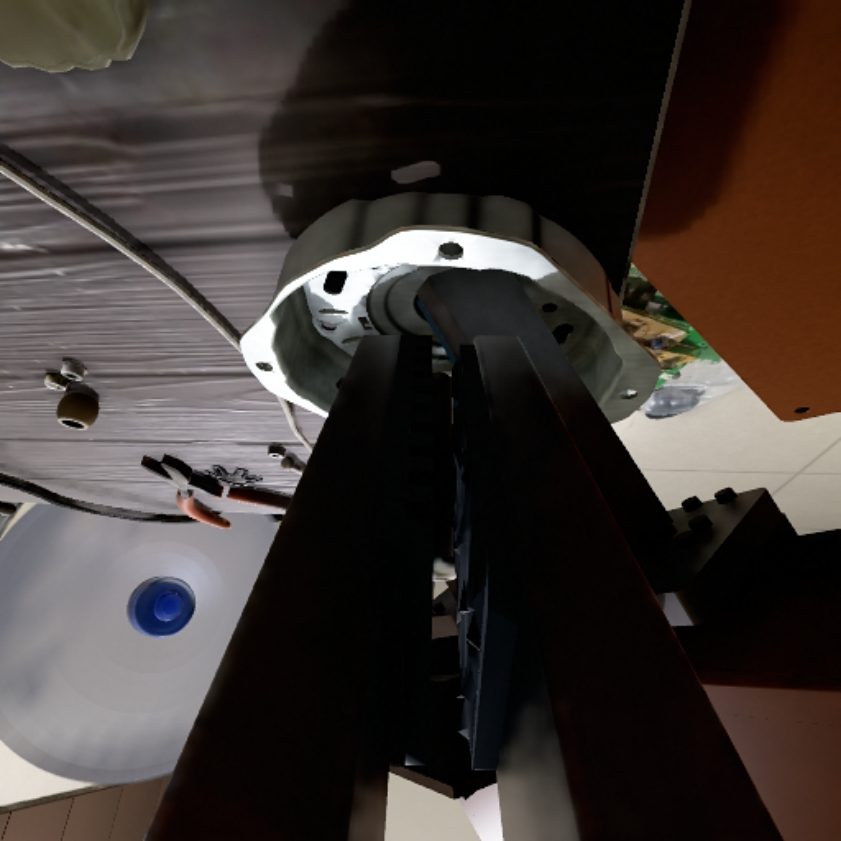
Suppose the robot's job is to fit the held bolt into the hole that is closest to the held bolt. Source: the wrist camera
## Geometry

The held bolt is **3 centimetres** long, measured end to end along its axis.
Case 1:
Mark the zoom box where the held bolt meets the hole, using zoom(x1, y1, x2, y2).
zoom(150, 150, 670, 670)
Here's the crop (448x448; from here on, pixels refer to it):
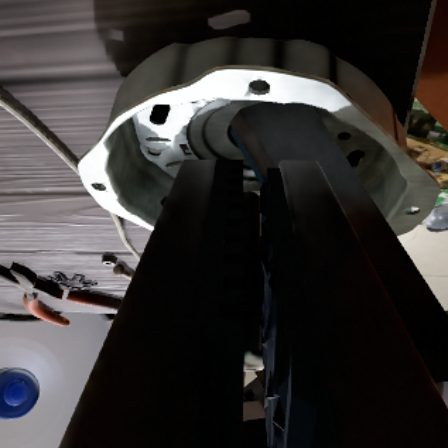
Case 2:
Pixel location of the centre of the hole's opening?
(259, 87)
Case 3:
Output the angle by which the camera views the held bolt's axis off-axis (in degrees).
65 degrees
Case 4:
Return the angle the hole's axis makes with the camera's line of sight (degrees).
48 degrees
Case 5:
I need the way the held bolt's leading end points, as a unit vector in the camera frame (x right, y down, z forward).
[0.01, -0.94, 0.35]
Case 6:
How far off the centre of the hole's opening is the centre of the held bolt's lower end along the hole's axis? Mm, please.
26.5 mm
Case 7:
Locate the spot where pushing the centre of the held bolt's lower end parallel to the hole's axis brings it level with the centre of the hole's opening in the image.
(258, 81)
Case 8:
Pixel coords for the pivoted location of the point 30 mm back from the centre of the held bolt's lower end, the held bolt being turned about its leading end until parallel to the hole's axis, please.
(232, 365)
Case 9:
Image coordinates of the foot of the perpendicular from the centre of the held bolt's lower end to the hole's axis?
(249, 199)
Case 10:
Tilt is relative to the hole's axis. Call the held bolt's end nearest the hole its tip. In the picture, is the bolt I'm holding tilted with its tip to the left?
Yes
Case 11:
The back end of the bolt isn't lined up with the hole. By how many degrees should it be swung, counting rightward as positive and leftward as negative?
-5°
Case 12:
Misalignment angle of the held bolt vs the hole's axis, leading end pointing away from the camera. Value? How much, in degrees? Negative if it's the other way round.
-5
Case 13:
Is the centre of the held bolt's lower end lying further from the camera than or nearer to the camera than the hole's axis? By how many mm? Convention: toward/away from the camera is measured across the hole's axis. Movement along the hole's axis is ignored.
nearer, 1.9 mm
